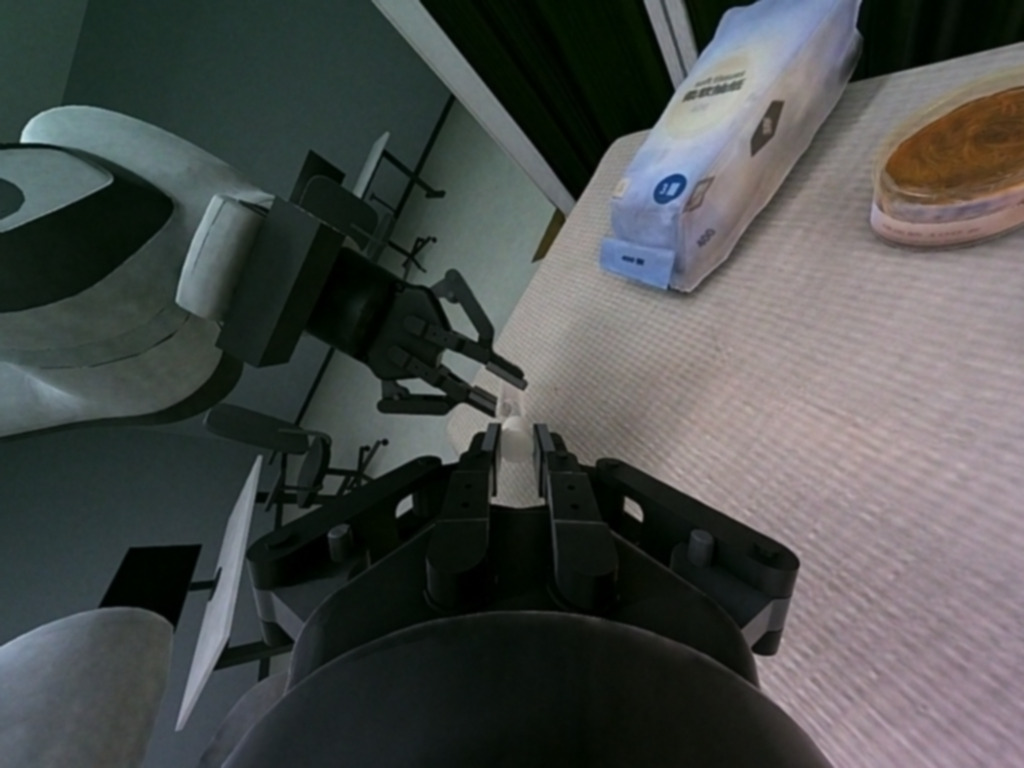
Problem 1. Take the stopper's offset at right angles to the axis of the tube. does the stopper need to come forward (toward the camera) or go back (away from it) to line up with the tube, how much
forward, 4.5 mm
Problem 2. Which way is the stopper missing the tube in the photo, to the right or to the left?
It's missing it to the right.
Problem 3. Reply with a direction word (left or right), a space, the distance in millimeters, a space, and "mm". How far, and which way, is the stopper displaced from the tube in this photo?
right 3.4 mm
